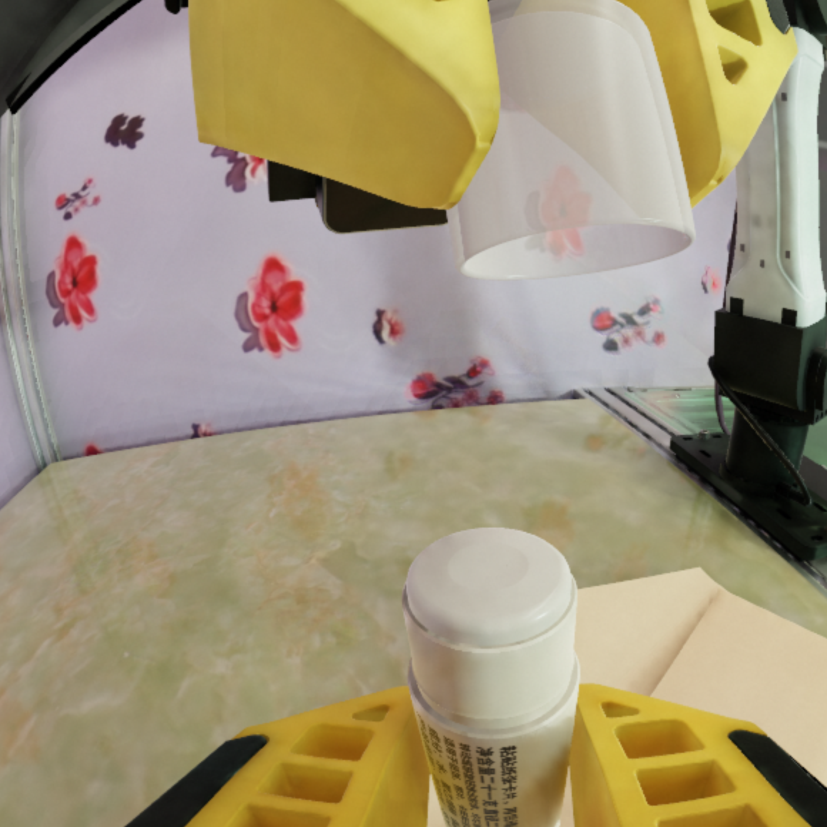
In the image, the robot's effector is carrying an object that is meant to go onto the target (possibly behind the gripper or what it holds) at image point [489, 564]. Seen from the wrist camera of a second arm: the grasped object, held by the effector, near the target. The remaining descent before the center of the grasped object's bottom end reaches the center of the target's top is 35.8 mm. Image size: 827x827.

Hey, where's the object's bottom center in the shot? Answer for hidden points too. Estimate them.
x=576, y=256
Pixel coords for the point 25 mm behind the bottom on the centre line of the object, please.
x=540, y=62
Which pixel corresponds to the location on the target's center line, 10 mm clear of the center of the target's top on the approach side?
x=487, y=492
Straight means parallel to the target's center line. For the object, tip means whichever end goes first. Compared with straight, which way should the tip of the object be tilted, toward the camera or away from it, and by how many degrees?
Away from the camera, 14°
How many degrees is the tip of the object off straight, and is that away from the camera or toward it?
14°, toward the camera
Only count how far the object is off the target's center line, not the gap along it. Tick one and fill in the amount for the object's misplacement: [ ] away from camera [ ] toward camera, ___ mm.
Away from camera, 4.4 mm
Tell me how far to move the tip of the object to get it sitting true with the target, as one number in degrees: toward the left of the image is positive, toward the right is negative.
9°
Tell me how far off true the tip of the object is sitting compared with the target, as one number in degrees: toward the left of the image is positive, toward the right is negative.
-9°
